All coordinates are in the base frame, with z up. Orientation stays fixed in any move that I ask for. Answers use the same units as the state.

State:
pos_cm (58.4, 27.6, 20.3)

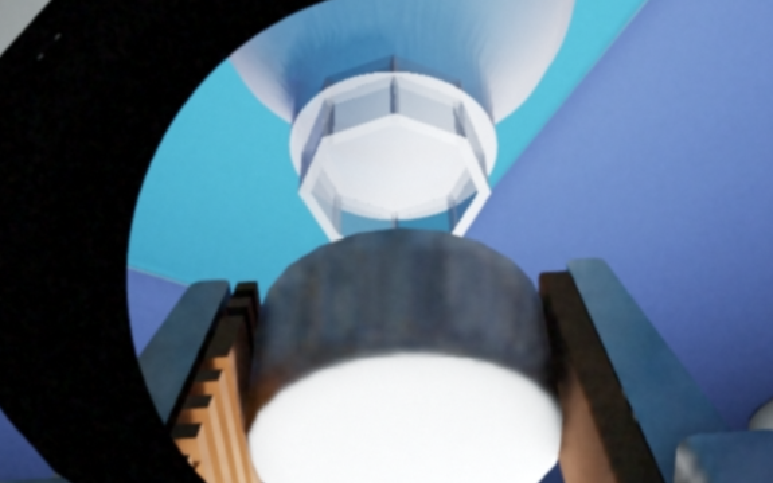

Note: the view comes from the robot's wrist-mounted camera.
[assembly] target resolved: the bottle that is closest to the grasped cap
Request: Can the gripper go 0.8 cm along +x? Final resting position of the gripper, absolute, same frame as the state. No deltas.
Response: (59.2, 27.6, 20.3)
